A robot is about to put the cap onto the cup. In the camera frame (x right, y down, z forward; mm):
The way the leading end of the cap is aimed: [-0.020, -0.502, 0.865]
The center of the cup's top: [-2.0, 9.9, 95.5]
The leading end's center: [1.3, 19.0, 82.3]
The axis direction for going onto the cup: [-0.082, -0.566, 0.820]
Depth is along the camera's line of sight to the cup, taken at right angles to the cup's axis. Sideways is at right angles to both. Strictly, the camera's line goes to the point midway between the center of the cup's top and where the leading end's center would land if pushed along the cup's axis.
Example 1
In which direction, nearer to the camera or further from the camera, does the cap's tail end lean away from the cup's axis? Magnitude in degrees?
5° nearer
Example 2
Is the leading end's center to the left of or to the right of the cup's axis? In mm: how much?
2.0 mm right
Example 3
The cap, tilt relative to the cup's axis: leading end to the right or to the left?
Right
